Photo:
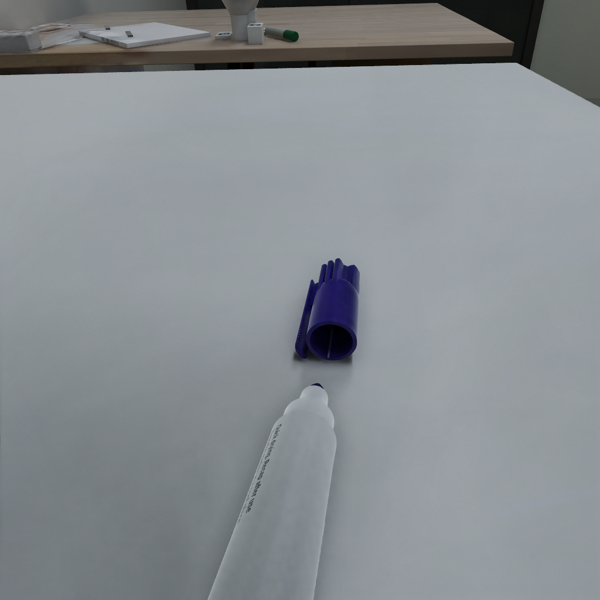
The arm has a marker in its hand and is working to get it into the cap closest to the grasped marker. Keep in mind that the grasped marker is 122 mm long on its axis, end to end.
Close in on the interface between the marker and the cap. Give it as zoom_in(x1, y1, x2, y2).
zoom_in(240, 280, 470, 510)
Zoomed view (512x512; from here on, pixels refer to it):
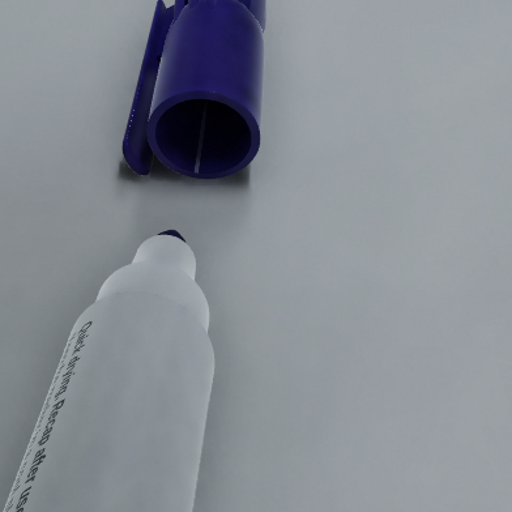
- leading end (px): (172, 234)
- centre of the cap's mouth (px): (203, 137)
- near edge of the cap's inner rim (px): (208, 99)
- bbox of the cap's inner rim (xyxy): [156, 99, 251, 173]
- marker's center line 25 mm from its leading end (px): (145, 339)
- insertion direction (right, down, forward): [0.13, -0.57, 0.81]
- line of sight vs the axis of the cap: 40 degrees
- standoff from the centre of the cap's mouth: 18.7 mm
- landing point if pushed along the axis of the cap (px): (186, 139)

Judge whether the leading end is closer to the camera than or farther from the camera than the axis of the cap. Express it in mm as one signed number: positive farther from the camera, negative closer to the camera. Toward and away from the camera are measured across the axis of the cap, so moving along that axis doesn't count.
0.9

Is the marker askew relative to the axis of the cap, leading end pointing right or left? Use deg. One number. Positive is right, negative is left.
3

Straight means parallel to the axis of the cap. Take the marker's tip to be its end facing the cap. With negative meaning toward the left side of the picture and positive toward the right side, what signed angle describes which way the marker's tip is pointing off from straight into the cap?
+3°

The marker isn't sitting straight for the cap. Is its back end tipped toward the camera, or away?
Toward

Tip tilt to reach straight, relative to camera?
18° toward the camera.
